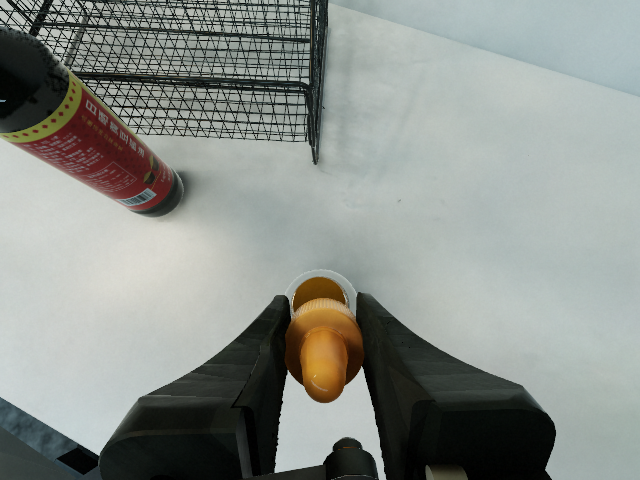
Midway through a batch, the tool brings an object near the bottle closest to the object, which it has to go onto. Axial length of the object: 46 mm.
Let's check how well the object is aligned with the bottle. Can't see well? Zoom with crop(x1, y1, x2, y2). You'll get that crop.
crop(210, 220, 440, 450)
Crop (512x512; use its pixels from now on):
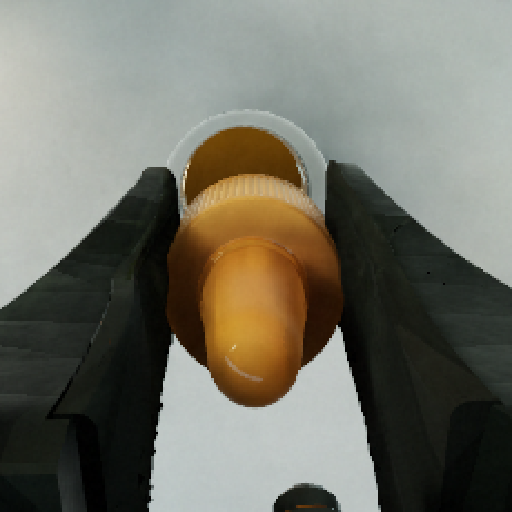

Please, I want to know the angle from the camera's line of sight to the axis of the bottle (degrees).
3

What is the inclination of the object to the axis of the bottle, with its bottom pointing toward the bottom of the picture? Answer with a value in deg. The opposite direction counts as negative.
-14

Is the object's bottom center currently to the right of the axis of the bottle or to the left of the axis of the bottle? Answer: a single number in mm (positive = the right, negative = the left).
2.1

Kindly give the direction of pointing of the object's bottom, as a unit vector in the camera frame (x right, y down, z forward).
[0.01, 0.04, 1.00]

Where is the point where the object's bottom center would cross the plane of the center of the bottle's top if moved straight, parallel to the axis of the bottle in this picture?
(253, 250)

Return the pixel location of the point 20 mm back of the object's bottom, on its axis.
(253, 292)

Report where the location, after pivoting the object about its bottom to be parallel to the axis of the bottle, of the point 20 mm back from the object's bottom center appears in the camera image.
(253, 261)

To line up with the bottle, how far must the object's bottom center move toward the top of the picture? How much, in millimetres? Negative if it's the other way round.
13.4

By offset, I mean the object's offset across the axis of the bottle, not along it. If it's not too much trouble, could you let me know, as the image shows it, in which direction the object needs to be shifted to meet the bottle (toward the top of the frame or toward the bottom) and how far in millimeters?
Toward the top of the frame, 13.4 mm

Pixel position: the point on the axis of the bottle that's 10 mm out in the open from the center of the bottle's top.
(242, 183)

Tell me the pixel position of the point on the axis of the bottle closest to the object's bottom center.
(242, 183)

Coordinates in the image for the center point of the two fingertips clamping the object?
(251, 204)

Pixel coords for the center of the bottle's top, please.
(243, 185)

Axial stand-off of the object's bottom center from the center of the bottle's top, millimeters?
Hard to tell from nearly end-on: about 4 to 19 mm. A look from the side would settle it.
